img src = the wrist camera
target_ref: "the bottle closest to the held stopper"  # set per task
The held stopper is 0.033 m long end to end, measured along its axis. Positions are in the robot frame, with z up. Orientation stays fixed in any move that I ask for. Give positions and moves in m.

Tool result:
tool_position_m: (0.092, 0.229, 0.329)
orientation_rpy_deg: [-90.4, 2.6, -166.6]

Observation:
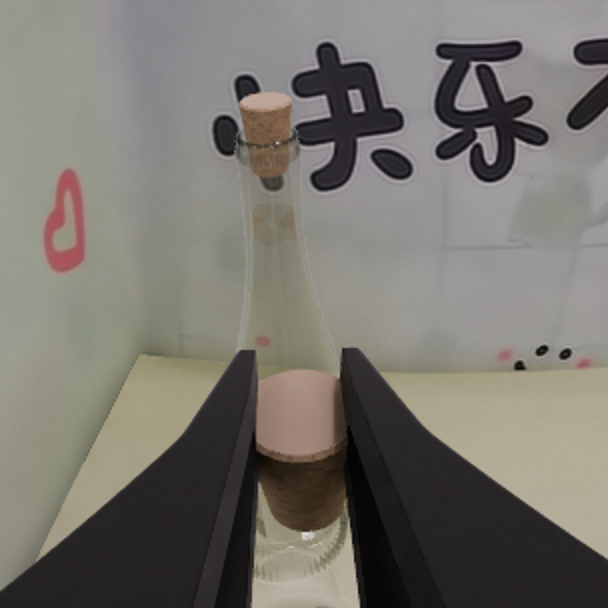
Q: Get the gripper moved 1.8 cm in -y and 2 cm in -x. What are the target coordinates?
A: (0.072, 0.211, 0.329)
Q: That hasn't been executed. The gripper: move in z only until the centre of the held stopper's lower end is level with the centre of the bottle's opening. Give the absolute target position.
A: (0.092, 0.229, 0.326)
